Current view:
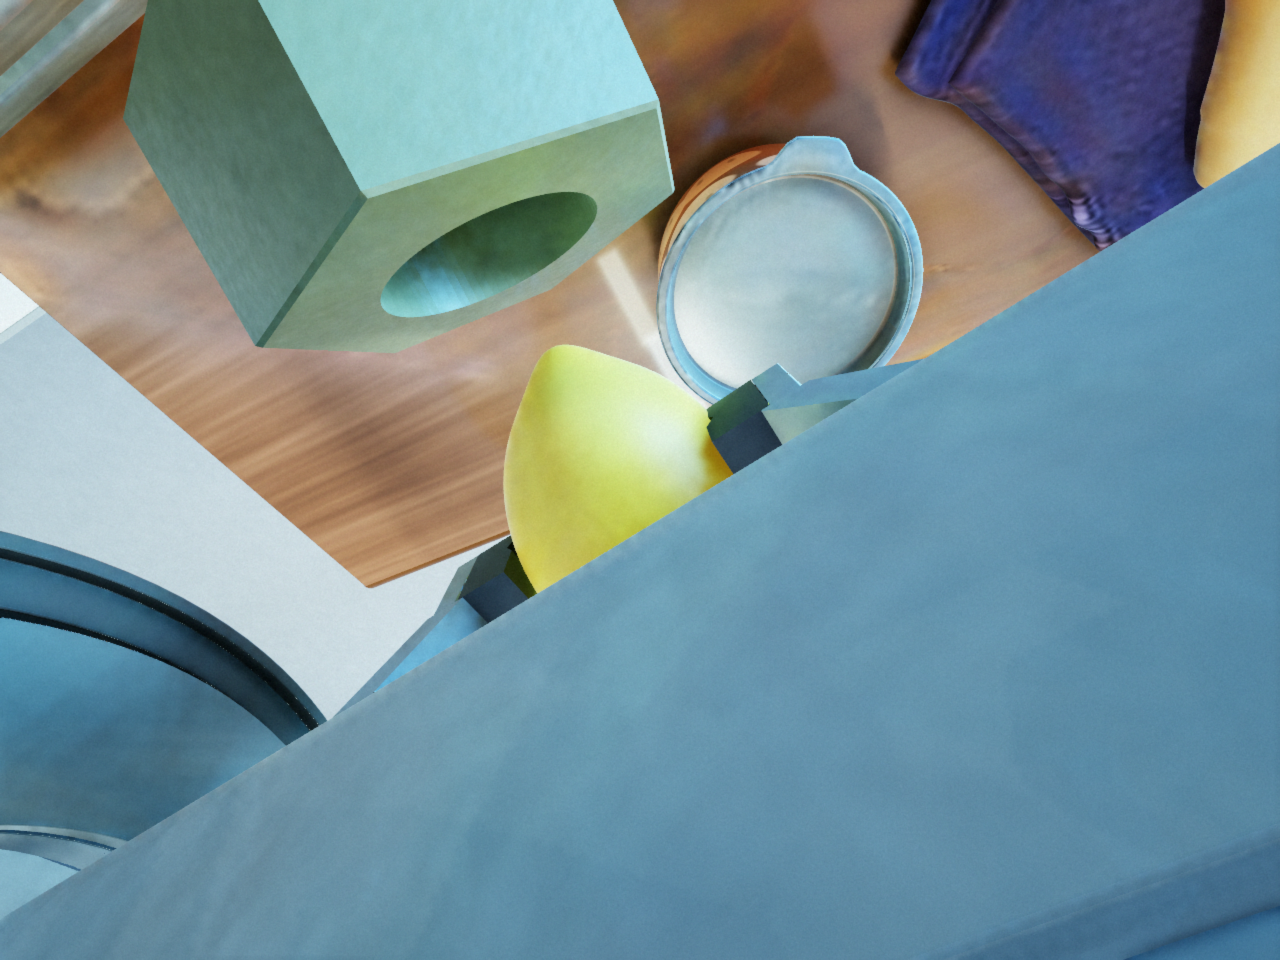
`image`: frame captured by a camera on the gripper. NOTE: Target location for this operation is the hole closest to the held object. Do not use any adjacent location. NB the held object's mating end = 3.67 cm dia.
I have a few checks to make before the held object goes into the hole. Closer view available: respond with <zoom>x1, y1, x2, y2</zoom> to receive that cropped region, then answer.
<zoom>190, 90, 710, 610</zoom>
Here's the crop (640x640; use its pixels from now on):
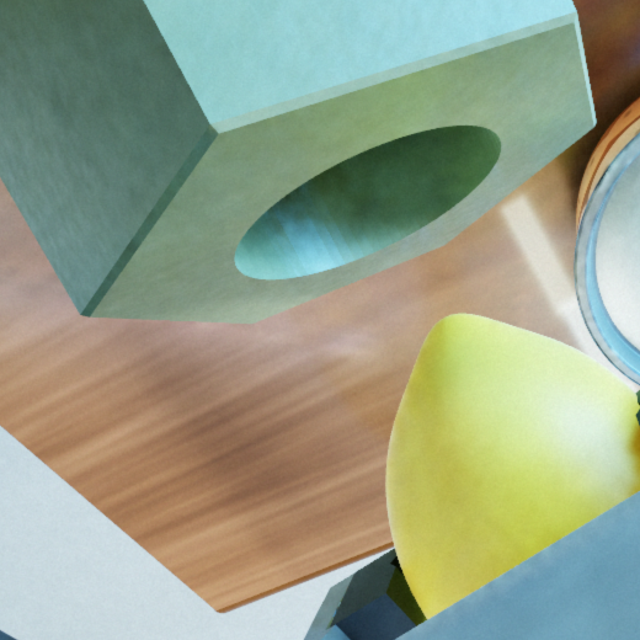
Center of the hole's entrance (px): (373, 210)
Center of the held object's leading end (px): (445, 317)
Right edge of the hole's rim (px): (501, 147)
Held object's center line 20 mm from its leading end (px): (511, 450)
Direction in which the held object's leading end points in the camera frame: [-0.44, -0.89, -0.08]
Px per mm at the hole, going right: 7.6
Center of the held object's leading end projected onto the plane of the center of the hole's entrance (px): (387, 203)
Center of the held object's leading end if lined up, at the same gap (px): (432, 324)

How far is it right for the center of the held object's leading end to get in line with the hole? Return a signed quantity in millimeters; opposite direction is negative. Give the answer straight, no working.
-2

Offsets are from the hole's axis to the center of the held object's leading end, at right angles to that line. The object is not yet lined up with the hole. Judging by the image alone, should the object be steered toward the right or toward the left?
Toward the left

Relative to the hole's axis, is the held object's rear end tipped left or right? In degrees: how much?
Left, 1°

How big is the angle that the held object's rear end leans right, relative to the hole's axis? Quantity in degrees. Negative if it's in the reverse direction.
-1

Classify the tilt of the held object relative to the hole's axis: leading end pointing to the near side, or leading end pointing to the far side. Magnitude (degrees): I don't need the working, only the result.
Far side, 2°
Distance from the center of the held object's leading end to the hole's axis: 2 mm
